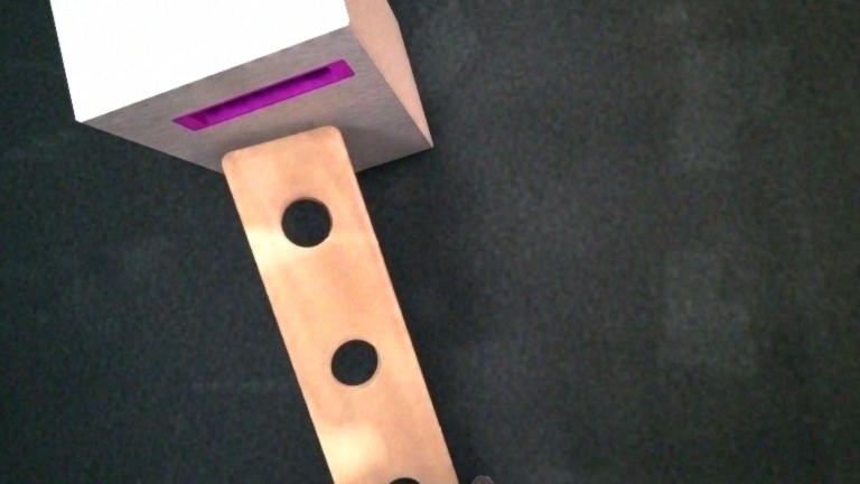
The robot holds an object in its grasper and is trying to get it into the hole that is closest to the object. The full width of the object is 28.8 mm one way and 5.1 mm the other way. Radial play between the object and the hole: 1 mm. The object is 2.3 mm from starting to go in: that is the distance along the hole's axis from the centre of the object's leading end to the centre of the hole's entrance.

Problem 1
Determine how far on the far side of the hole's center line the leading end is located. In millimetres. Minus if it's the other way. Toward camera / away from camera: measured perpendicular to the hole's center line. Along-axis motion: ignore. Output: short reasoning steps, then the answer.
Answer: Leading end at (278, 139), hole at (264, 97)
Gap along the axis ≈ 2.3 mm
Pushed straight in, it lands at (276, 130)
Its miss has a component of 35.1 px away from the camera
Scale that way ≈ 1.74 px/mm
Offset = 35.1 / 1.74 = 20.2 mm
So: 20.2
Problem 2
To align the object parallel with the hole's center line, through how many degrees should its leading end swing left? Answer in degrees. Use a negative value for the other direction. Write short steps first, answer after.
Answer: Leading end at (278, 139)
50 mm back along its center line: (346, 334)
If it were straight, that would be at (331, 342)
The difference has a component of 16.9 px right
At about 4.28 px/mm, that's 16.9 / 4.28 = 3.9 mm
Its tail end leans asin(3.9 / 50) = 4° that way, so its leading end points left
So: -4
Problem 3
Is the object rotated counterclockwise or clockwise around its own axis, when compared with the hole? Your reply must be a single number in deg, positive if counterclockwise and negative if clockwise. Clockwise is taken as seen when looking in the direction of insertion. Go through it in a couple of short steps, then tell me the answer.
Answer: Across its leading end, its midline runs from (220, 156) to (334, 124)
Matched to the hole, that would run from (227, 158) to (332, 120)
So it's rolled about 22° clockwise
So: -22
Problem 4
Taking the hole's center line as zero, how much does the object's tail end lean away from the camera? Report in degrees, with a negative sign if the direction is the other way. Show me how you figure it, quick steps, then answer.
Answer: If it were straight, the object would be seen about 70° from end-on
It's seen about 79° from end-on
Its tail end leans 79 - 70 = 9° away from the camera, so its leading end points toward the camera
So: 9
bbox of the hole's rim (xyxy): [188, 66, 339, 125]
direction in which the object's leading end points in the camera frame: [-0.32, -0.95, -0.06]
